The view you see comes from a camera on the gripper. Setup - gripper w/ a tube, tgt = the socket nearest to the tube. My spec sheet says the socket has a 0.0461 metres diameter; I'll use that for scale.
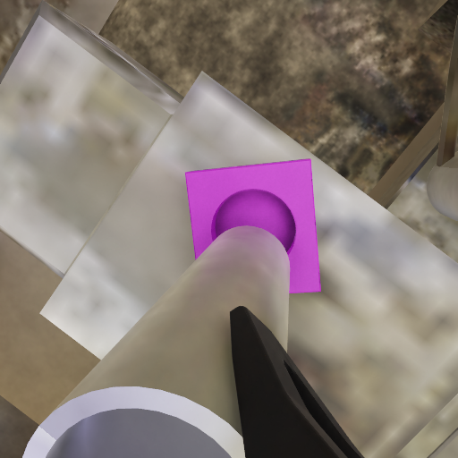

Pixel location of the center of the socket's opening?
(253, 231)
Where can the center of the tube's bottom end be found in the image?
(246, 267)
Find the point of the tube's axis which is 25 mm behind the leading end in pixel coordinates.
(241, 280)
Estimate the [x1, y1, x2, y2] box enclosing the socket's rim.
[211, 189, 295, 272]
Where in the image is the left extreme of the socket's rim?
(211, 230)
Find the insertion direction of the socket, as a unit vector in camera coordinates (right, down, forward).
[0.14, -0.17, 0.98]
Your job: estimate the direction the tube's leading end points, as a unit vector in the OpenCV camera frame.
[0.14, -0.16, 0.98]
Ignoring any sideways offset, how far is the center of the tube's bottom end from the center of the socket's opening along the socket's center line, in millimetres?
Hard to tell when looking along the axis: about 3 to 28 mm. A side view would settle it.
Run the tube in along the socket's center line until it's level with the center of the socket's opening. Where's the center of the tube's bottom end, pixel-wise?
(248, 263)
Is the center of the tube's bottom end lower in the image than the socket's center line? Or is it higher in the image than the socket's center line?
Lower
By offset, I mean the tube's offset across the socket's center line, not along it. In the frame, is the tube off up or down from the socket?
down
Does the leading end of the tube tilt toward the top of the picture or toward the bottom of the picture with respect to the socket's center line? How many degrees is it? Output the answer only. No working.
0 deg
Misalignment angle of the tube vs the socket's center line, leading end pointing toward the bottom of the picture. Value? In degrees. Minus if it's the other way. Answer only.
0
